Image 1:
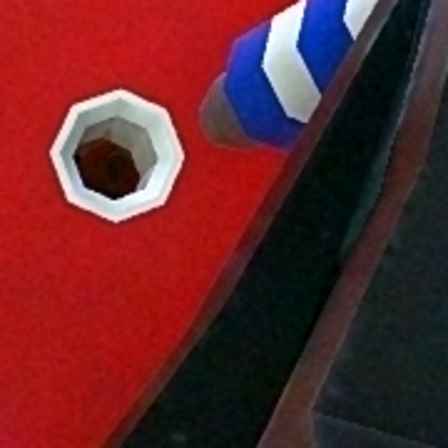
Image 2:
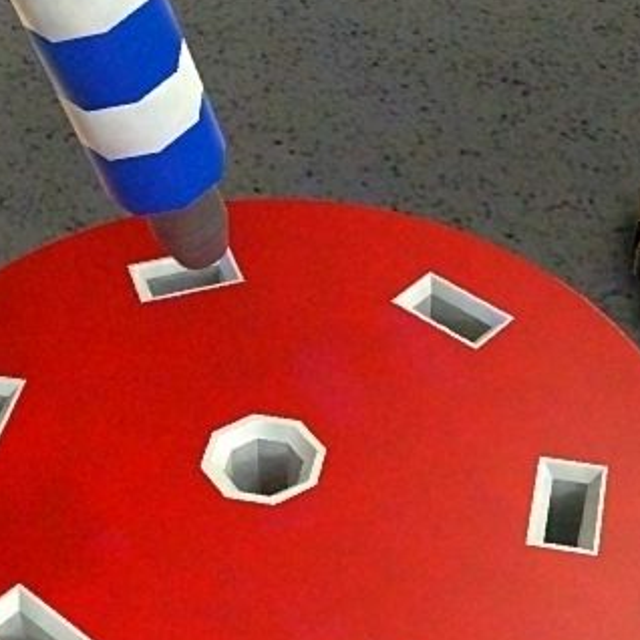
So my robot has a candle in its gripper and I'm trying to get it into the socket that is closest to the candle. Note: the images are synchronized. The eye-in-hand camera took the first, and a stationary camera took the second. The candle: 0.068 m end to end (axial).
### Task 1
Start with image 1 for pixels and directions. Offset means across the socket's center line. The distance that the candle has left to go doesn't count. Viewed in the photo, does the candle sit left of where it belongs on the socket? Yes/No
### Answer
No

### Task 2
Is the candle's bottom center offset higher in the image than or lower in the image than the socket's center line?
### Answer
Lower

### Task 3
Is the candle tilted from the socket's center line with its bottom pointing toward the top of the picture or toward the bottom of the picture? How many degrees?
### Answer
Down, 3°

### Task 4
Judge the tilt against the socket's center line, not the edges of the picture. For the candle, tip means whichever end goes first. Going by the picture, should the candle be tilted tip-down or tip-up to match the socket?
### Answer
tip-up

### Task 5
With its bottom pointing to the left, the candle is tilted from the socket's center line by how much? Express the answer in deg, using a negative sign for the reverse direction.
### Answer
16

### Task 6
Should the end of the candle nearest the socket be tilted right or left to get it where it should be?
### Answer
right

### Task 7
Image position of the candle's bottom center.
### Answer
[223, 119]

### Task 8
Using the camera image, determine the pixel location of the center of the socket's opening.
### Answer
[118, 154]

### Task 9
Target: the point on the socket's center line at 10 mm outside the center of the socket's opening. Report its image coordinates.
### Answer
[135, 133]

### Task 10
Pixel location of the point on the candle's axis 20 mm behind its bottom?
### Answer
[328, 62]

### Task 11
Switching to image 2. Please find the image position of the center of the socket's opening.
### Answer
[263, 458]

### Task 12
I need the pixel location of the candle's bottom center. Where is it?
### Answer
[203, 251]

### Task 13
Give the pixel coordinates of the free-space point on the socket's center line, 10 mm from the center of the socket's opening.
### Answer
[261, 397]

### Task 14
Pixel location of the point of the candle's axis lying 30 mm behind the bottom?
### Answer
[100, 22]

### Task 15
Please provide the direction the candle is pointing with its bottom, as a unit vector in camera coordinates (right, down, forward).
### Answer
[0.27, 0.59, 0.76]

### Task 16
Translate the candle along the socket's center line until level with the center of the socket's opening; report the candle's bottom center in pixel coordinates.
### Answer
[215, 445]

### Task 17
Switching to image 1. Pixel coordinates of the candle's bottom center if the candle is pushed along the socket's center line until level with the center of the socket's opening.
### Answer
[164, 183]

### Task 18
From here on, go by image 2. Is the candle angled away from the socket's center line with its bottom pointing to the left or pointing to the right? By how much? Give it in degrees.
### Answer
Right, 15°

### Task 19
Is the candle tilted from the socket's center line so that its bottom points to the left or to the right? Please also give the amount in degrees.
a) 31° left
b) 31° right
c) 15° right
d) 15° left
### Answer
c
